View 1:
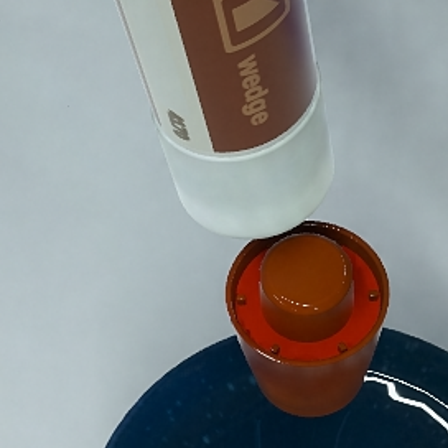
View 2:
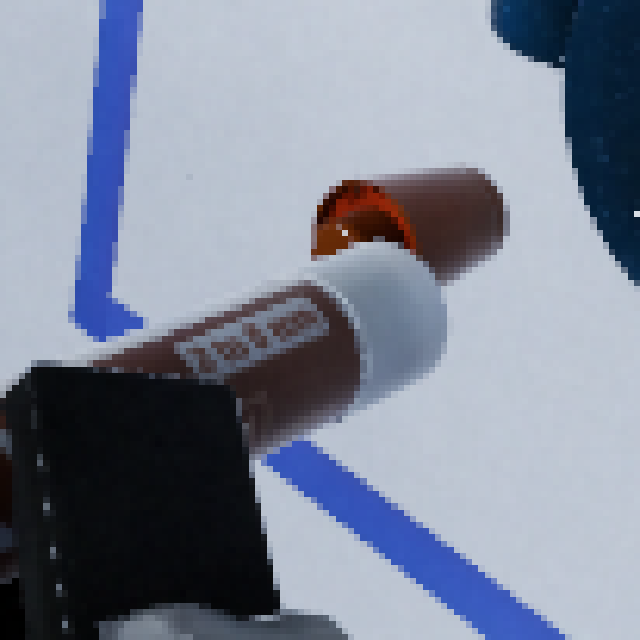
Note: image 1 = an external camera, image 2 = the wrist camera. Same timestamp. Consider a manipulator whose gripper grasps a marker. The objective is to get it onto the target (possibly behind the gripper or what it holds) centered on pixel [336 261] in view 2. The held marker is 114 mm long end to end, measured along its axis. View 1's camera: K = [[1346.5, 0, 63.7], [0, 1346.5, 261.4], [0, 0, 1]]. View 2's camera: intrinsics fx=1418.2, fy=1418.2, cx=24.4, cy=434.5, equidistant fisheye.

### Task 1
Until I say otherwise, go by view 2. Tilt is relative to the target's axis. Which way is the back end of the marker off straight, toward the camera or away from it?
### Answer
Toward the camera, by 5°.

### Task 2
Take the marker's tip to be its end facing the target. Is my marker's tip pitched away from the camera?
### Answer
Yes.

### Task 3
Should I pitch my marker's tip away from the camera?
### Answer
No.

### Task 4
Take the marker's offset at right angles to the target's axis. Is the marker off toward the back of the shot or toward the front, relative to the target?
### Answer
Toward the front

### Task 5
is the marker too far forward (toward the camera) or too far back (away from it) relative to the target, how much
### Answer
too far forward, 9 mm

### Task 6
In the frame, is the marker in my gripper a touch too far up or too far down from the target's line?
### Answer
down

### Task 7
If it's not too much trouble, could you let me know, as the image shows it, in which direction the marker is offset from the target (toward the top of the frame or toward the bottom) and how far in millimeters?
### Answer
Toward the bottom of the frame, 8 mm

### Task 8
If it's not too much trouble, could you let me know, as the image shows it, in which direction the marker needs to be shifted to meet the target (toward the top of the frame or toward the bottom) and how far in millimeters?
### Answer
Toward the top of the frame, 8 mm
